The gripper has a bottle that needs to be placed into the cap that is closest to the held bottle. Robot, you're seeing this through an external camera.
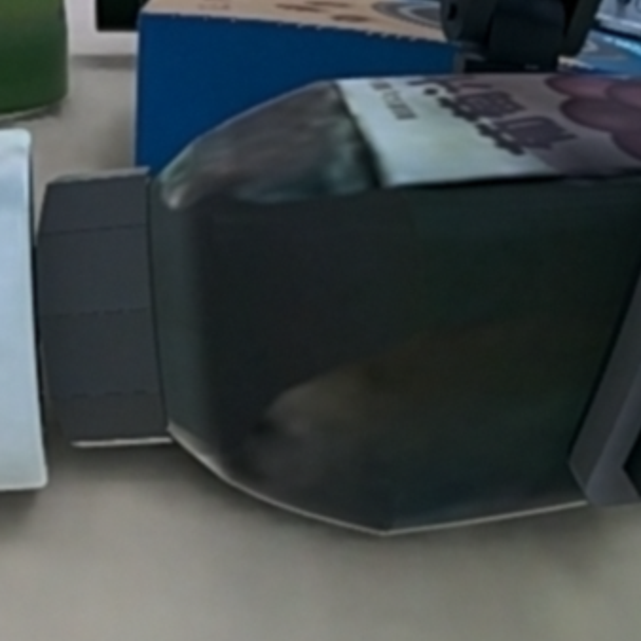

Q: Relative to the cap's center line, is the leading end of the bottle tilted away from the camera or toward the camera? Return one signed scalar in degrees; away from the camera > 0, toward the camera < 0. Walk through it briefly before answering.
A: Leading end at (70, 311)
50 mm back along its center line: (433, 280)
If it were straight, that would be at (405, 294)
The difference has a component of 37.0 px toward the camera
At about 3.3 px/mm, that's 37.0 / 3.3 = 11.2 mm
Its tail end leans asin(11.2 / 50) = 13° that way, so its leading end points away from the camera
Final answer: 13
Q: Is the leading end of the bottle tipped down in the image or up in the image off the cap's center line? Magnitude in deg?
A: down, 2°
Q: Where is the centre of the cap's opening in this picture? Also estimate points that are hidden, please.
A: (34, 308)
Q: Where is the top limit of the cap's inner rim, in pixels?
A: (29, 150)
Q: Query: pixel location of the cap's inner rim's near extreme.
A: (29, 307)
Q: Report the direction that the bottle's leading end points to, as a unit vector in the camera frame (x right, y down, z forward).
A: [-0.99, 0.08, 0.05]
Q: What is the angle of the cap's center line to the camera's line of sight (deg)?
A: 89°
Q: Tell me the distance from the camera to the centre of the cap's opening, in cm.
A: 8.8 cm
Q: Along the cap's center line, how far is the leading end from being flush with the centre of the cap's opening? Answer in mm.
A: 4.5 mm
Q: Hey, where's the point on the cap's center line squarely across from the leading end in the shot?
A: (71, 306)
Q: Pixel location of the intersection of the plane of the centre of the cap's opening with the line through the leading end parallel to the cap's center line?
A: (37, 313)
